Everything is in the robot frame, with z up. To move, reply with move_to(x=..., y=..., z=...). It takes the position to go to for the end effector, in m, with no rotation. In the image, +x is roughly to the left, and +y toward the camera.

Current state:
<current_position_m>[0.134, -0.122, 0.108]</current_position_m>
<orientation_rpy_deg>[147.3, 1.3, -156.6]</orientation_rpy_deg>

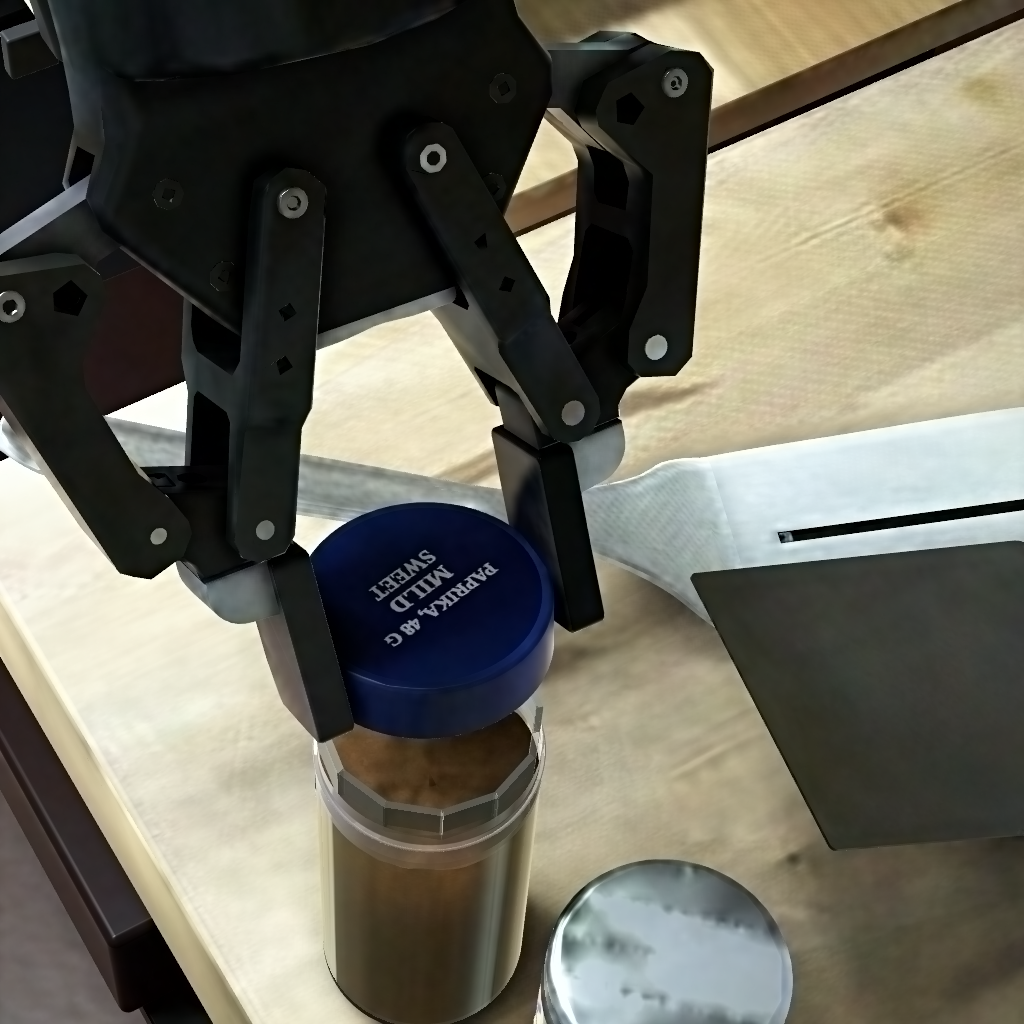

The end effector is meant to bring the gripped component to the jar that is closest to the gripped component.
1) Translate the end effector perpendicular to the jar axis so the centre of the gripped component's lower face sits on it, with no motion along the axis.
move_to(x=0.134, y=-0.109, z=0.108)
